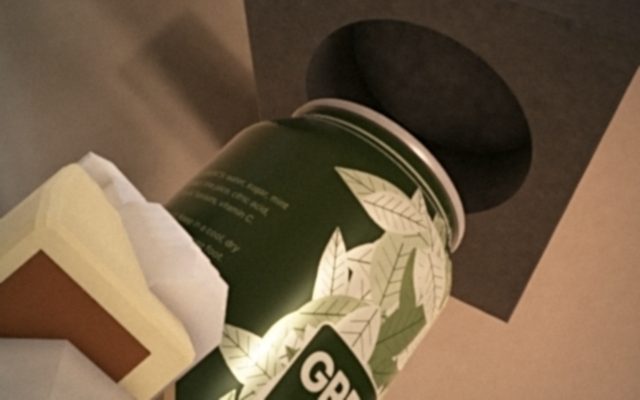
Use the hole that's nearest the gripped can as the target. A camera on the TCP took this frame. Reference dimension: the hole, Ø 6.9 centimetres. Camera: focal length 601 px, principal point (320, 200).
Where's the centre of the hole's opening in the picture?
(409, 128)
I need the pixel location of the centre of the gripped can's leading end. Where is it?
(373, 181)
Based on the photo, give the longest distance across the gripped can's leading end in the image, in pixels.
209 px
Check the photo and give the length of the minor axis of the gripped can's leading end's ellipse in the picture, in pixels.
107 px
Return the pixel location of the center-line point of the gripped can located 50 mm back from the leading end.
(249, 325)
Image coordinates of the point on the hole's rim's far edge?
(370, 185)
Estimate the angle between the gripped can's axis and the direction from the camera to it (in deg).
59°
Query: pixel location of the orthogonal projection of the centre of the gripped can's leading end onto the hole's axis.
(372, 182)
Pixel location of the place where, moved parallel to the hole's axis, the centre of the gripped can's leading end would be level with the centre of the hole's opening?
(410, 127)
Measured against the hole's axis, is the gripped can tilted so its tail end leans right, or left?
Left
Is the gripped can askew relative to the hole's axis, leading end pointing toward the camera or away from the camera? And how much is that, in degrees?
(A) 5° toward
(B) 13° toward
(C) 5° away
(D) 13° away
A
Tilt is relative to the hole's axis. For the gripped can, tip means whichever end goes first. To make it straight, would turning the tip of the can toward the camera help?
No
